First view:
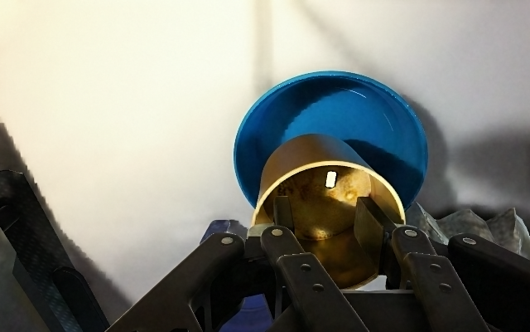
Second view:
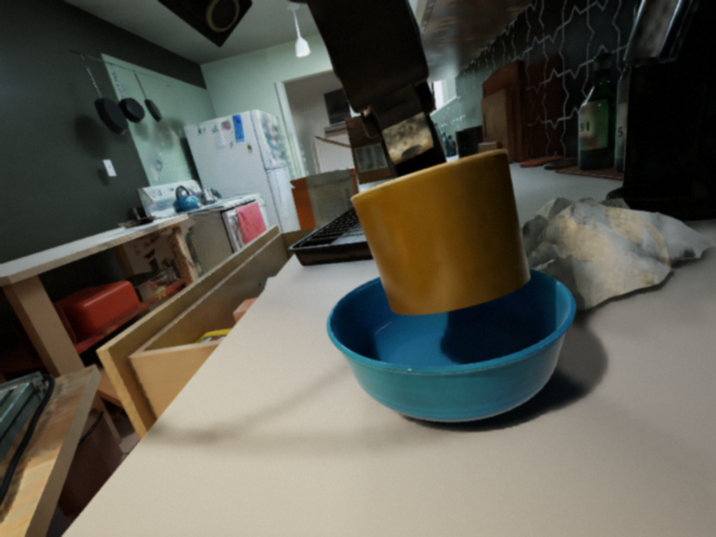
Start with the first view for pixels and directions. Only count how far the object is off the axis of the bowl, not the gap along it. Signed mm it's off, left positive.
7.3 mm

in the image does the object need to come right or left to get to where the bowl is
right

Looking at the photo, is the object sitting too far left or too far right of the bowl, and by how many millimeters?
Too far left, 7.3 mm

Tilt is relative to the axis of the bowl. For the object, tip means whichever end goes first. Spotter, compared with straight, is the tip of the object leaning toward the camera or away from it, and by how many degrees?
Away from the camera, 7°

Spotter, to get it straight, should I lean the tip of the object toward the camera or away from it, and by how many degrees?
Toward the camera, 7°

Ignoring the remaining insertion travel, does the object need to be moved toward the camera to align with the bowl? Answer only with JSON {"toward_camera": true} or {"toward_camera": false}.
{"toward_camera": true}

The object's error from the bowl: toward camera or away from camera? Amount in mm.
Away from camera, 8.2 mm.

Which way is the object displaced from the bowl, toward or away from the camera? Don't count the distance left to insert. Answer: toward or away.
away

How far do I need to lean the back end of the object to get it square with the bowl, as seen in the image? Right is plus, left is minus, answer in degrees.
-9°

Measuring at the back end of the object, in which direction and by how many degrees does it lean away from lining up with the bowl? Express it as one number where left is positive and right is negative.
-9°
